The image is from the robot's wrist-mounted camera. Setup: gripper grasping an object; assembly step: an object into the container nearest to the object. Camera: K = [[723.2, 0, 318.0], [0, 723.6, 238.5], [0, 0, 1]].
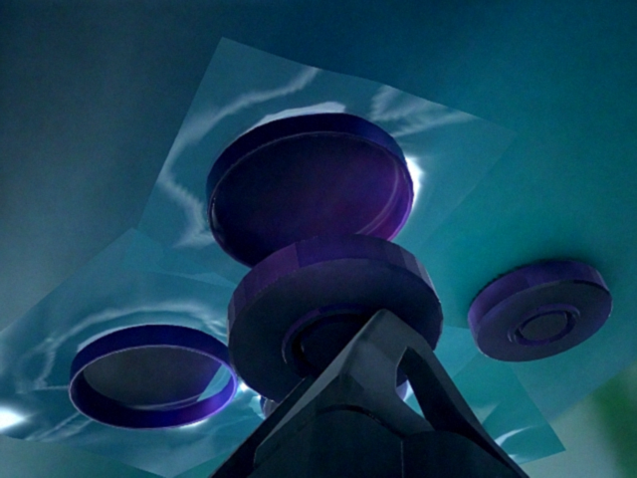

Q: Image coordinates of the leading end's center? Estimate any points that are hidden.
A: (330, 309)
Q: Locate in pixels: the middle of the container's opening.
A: (312, 211)
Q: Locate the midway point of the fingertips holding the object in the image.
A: (363, 359)
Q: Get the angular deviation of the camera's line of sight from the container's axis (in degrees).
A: 47 deg
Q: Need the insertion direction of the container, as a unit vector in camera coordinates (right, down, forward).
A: [-0.14, -0.75, 0.65]
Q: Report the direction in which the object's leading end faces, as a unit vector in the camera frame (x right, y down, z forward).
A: [-0.15, -0.64, 0.76]
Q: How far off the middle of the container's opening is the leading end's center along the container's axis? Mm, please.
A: 35.8 mm
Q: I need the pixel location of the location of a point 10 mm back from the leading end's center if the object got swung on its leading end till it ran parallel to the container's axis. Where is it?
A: (336, 341)
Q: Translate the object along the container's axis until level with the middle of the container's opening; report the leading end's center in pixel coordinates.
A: (312, 211)
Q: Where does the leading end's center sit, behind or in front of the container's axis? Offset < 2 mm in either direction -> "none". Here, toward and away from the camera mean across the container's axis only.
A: none
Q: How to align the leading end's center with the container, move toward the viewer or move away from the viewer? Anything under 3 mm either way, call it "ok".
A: ok
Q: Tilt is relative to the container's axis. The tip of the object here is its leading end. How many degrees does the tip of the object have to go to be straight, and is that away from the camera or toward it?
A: 9°, toward the camera
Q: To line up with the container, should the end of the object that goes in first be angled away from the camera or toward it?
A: toward
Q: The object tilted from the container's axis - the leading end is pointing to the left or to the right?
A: Left
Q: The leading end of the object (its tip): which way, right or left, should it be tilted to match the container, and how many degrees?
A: Right, 2°
